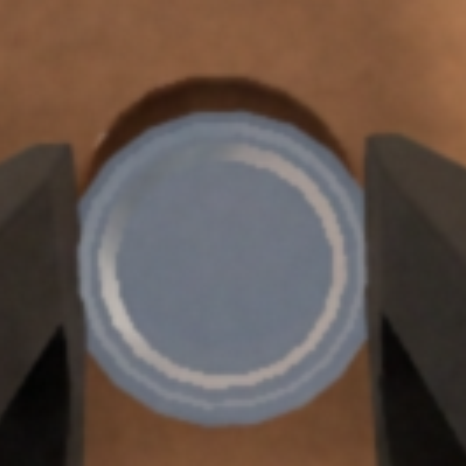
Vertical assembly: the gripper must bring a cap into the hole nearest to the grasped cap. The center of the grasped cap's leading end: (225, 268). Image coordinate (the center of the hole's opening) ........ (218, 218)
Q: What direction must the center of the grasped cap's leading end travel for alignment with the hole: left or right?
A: left

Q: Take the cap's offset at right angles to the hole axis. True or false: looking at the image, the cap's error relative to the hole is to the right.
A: True

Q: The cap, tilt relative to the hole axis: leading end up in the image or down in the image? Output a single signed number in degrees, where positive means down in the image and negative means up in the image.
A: 8

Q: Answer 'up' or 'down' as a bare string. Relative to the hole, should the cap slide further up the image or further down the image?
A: up

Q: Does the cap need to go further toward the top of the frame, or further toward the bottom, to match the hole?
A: Further toward the top

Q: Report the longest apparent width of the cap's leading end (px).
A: 316 px

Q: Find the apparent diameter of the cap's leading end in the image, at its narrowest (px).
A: 308 px

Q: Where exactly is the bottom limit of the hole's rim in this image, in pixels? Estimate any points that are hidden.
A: (220, 360)

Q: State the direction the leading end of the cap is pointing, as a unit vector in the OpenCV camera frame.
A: [-0.10, 0.03, 0.99]

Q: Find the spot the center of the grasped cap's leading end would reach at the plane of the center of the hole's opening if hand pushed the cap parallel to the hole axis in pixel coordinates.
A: (236, 226)

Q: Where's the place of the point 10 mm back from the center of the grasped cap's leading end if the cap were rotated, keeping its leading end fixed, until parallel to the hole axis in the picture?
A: (220, 286)
